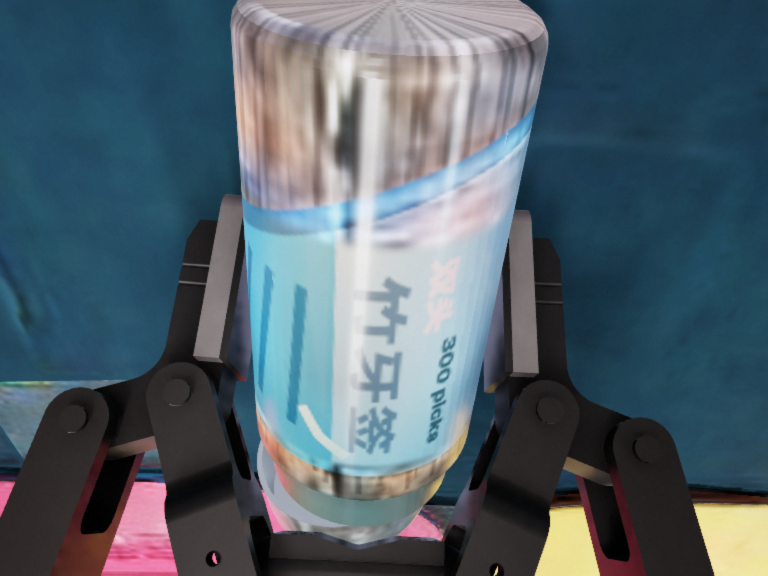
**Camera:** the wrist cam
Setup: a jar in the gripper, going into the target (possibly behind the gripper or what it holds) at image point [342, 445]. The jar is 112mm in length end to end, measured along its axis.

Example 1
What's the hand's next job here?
Tilt the jar's rear end 10° left, pivoting on its leading end. Move the jar 5.0 mm left and 10.0 mm to the far side. Then slide it straight in.

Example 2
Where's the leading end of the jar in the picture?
(361, 446)

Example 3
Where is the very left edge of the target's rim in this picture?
(261, 466)

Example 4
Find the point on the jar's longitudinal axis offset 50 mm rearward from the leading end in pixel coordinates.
(371, 302)

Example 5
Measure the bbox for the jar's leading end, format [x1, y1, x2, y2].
[273, 383, 447, 526]

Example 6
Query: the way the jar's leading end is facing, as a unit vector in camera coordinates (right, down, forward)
[-0.07, 0.79, 0.61]

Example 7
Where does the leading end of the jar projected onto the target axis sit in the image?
(336, 422)

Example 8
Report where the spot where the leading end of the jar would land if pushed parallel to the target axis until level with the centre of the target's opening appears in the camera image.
(366, 469)
